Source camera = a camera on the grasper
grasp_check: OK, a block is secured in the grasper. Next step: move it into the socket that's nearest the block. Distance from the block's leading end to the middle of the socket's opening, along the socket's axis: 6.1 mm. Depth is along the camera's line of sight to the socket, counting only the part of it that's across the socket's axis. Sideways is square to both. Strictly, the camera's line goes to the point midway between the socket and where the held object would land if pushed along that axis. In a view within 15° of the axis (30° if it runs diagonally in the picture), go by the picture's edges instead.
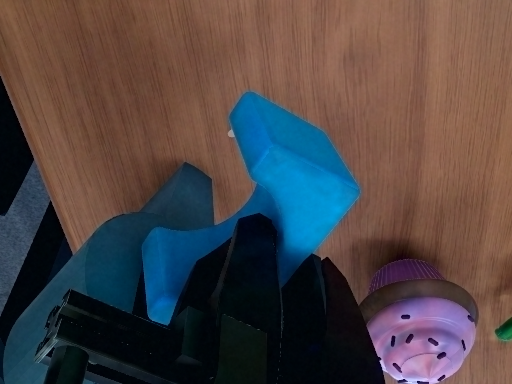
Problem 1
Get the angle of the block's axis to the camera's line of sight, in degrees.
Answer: 57

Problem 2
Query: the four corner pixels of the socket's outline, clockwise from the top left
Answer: (147, 240), (225, 283), (220, 363), (130, 318)

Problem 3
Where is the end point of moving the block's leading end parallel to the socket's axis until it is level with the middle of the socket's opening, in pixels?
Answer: (174, 308)

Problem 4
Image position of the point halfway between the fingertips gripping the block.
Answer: (274, 252)

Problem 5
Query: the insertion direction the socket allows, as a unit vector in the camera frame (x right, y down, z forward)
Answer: [-0.64, 0.60, 0.48]

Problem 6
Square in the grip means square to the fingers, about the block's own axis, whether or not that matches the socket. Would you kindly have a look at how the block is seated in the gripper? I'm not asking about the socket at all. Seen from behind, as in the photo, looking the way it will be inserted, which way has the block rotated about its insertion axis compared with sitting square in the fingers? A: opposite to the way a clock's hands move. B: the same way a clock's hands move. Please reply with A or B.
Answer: A

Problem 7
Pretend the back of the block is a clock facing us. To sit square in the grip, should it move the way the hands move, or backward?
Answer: It should move the way the hands move, 7°.

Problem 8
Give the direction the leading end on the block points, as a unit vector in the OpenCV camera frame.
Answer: [-0.57, 0.74, 0.36]

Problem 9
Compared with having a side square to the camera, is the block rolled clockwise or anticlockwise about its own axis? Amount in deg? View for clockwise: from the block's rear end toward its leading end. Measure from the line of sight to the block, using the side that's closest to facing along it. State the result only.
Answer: 31 degrees anticlockwise

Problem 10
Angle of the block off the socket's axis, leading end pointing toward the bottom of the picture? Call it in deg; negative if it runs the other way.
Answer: 9

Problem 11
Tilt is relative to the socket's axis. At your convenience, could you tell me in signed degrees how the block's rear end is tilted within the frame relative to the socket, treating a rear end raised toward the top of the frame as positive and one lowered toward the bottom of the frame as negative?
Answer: +9°

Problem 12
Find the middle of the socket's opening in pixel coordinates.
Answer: (182, 299)

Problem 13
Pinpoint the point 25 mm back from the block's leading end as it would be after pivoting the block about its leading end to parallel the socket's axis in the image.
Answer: (240, 248)

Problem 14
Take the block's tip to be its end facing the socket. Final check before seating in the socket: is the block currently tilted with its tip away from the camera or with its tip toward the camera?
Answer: It is tilted with its tip 7° toward the camera.

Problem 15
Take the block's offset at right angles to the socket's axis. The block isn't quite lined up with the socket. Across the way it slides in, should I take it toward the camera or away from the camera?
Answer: away

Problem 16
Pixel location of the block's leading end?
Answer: (186, 297)

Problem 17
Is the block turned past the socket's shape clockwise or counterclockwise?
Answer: counterclockwise

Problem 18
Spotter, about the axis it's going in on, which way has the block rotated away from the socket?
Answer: Counterclockwise

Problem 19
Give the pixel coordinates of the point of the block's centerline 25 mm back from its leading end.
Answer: (234, 235)
